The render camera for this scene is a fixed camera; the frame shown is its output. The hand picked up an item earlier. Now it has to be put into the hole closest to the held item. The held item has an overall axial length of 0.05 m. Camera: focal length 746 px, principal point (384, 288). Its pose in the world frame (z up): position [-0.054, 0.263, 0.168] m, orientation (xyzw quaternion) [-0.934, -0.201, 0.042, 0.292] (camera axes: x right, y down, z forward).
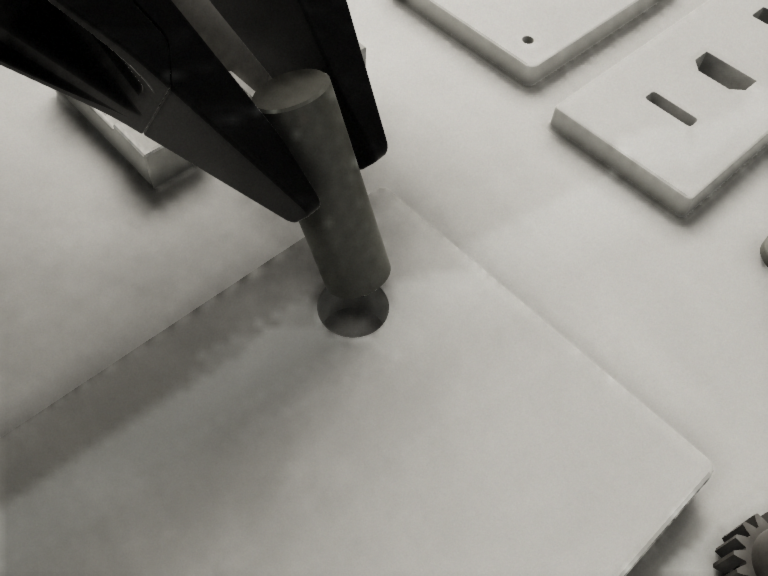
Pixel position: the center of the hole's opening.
(353, 306)
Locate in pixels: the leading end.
(358, 276)
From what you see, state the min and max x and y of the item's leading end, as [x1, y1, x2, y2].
[325, 253, 391, 300]
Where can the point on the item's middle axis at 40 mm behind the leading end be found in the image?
(304, 131)
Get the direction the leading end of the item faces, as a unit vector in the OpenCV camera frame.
[0.24, 0.72, 0.65]
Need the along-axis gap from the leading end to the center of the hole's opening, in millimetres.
4.3 mm
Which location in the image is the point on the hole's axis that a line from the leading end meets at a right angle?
(353, 296)
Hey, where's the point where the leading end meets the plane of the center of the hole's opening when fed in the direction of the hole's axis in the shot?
(357, 286)
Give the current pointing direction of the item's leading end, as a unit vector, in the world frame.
[0.35, -0.09, -0.93]
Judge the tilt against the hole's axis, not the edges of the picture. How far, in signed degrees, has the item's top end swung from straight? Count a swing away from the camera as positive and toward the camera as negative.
+14°
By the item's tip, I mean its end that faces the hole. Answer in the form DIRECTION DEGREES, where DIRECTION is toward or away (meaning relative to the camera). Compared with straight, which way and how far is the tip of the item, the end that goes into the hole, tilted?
toward 14
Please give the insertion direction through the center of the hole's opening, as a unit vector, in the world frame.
[0.00, 0.00, -1.00]
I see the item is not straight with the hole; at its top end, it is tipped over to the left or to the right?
It is tipped to the left.
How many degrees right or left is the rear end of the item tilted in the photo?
16° left.
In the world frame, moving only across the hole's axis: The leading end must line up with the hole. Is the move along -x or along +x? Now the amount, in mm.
+x, 1.3 mm
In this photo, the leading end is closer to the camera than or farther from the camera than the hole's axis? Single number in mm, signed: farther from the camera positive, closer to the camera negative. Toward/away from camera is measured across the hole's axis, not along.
5.7
